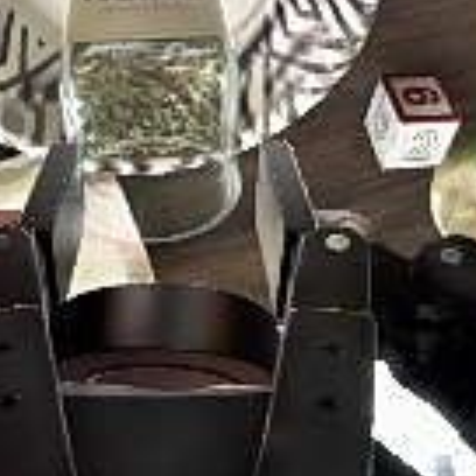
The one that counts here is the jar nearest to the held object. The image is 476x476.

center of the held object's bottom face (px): [163, 336]
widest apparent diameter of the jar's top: 173 px
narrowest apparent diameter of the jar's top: 104 px
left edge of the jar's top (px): [66, 198]
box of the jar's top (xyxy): [68, 137, 241, 241]
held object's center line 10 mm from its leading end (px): [161, 383]
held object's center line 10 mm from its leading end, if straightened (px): [166, 383]
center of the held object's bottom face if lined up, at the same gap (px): [160, 331]
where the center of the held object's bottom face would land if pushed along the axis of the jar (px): [157, 202]
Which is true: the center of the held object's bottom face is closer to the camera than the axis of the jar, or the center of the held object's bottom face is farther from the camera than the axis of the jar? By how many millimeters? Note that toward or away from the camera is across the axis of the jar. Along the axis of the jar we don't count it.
farther, 3 mm
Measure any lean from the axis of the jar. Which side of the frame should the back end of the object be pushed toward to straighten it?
Right
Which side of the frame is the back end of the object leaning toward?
Left
